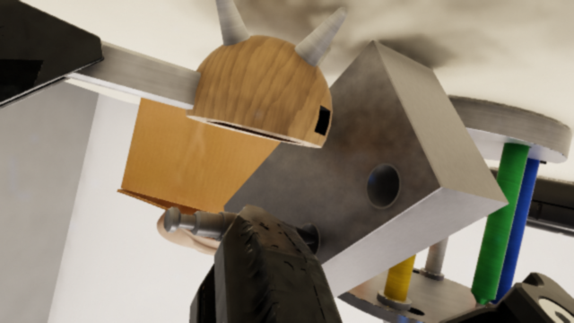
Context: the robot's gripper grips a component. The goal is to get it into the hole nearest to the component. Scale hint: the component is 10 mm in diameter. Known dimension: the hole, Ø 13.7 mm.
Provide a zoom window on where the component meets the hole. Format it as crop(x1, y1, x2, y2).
crop(270, 190, 370, 290)
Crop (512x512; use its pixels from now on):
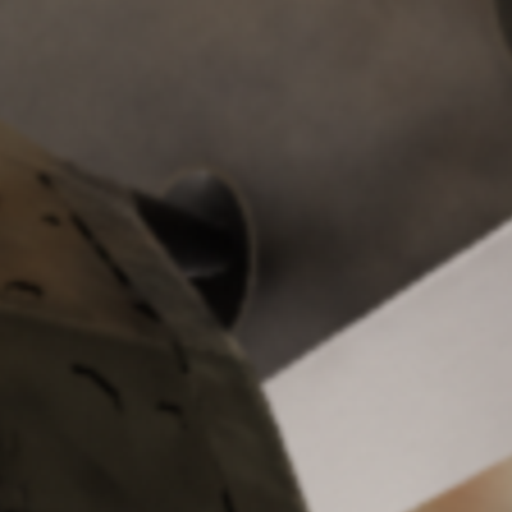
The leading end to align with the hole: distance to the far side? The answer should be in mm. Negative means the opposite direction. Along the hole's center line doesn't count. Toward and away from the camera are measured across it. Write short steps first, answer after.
Leading end at (219, 248), hole at (194, 262)
Gap along the axis ≈ 0.2 mm
Pushed straight in, it lands at (221, 248)
Its miss has a component of 26.2 px to the near side
Scale that way ≈ 7.98 px/mm
Offset = 26.2 / 7.98 = 3.3 mm
Answer: 3.3
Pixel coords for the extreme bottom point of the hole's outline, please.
(186, 354)
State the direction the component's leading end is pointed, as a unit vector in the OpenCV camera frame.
[0.84, 0.21, 0.50]
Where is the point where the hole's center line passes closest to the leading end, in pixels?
(192, 262)
